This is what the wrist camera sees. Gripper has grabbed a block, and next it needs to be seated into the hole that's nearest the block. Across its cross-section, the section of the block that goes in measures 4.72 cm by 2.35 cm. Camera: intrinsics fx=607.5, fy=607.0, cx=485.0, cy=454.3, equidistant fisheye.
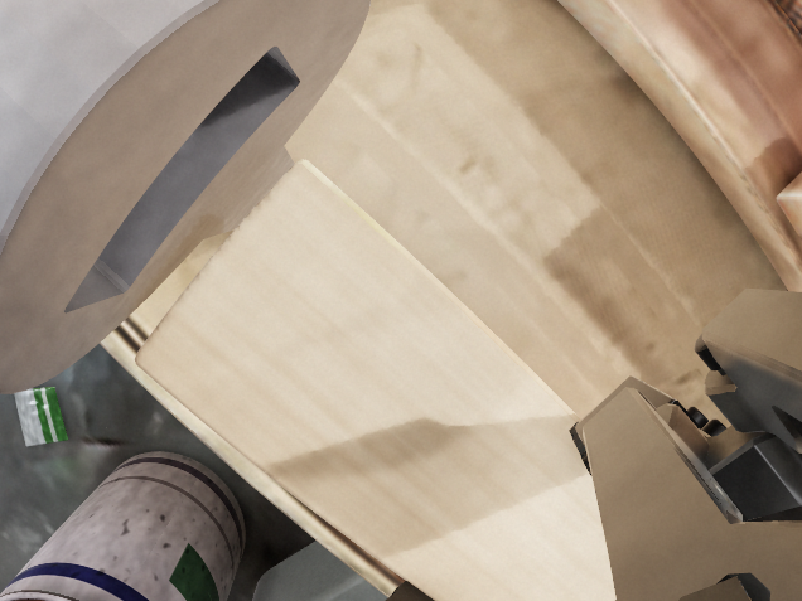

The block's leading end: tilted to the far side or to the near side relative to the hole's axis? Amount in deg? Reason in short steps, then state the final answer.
If it were straight, the block would be seen about 81° from end-on
It's seen about 80° from end-on
Its tail end leans 81 - 80 = 1° to the near side, so its leading end points to the far side
=> 1° to the far side

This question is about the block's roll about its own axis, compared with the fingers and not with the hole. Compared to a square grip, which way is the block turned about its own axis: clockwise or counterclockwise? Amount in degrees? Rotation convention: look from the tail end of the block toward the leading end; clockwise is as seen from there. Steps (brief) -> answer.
Across its leading end, its midline runs from (148, 353) to (306, 166)
Square in the fingers, that would run from (154, 350) to (304, 164)
So it's rolled about 8° clockwise
=> 8° clockwise

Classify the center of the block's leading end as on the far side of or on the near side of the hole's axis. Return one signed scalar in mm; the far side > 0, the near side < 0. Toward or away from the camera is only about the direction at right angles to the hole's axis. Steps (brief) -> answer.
Leading end at (222, 259), hole at (183, 183)
Gap along the axis ≈ 9.8 mm
Pushed straight in, it lands at (187, 227)
Its miss has a component of 31.4 px to the far side
Scale that way ≈ 1.43 px/mm
Offset = 31.4 / 1.43 = 22.0 mm
=> 22.0

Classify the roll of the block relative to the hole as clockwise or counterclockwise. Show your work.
Across its leading end, its midline runs from (148, 353) to (306, 166)
Matched to the hole, that would run from (153, 350) to (304, 164)
So it's rolled about 7° clockwise
=> clockwise

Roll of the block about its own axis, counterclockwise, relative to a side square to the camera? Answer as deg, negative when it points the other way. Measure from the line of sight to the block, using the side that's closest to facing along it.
6
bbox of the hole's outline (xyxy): [61, 43, 301, 314]
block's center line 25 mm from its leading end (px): (317, 342)
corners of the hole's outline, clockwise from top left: (275, 43), (301, 82), (126, 292), (61, 314)
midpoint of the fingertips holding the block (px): (512, 503)
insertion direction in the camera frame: [-0.70, -0.62, -0.36]
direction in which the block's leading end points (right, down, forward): [-0.70, -0.62, -0.35]
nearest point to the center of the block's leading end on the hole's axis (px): (226, 221)
